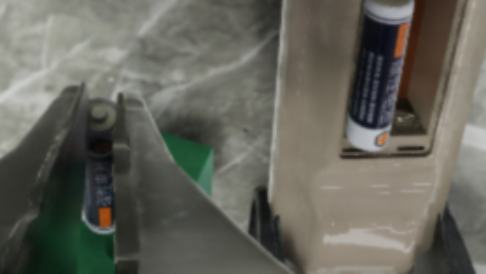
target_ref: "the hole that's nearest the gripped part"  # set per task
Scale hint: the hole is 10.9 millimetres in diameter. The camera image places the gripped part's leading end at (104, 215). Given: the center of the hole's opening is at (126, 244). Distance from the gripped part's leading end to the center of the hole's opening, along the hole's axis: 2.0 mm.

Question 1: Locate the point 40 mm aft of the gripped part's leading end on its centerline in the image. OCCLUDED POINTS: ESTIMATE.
(99, 122)
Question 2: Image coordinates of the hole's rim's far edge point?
(124, 225)
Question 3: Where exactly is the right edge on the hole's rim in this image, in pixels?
(148, 242)
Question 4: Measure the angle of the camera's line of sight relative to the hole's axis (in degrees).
38°
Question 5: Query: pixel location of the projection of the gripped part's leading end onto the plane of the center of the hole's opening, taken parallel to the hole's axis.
(104, 220)
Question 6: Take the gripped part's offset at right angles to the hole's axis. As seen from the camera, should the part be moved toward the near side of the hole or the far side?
near
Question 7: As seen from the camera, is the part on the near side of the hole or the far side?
far
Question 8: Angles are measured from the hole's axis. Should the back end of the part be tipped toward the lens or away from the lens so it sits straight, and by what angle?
Away from the lens, 12°
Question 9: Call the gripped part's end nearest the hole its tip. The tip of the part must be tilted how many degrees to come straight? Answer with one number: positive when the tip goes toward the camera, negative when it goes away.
+12°
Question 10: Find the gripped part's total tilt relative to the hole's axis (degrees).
12°
